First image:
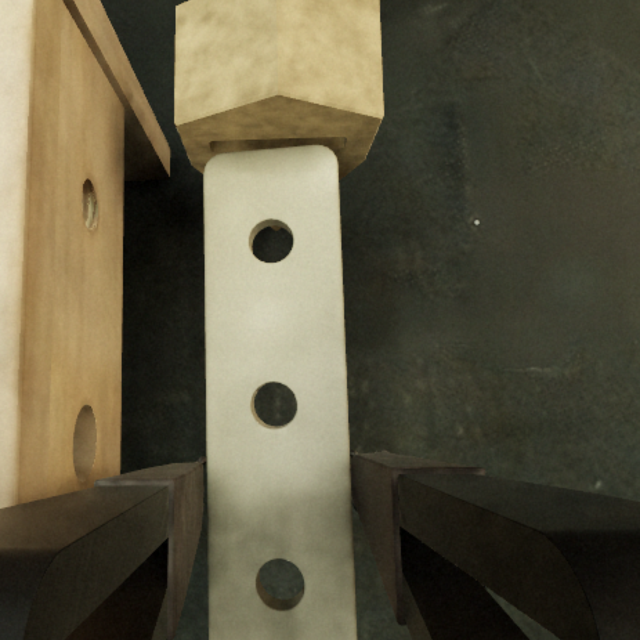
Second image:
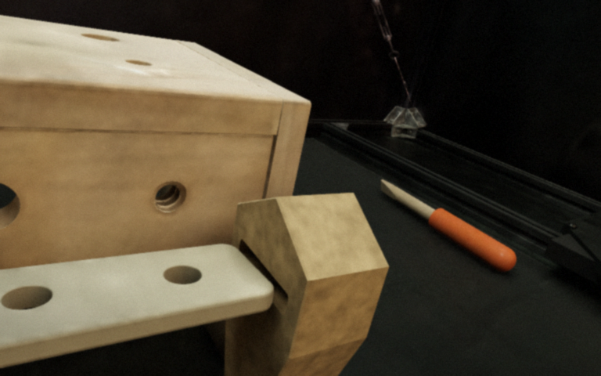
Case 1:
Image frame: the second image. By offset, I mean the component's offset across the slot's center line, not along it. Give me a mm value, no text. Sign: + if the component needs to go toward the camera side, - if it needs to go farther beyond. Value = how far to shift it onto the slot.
1.5
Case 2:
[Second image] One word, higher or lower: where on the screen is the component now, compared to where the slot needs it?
higher
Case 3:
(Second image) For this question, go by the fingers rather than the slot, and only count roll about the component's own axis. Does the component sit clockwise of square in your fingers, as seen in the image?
No
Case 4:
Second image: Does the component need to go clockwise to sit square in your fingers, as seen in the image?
Yes
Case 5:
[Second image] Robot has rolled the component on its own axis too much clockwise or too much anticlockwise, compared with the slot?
anticlockwise
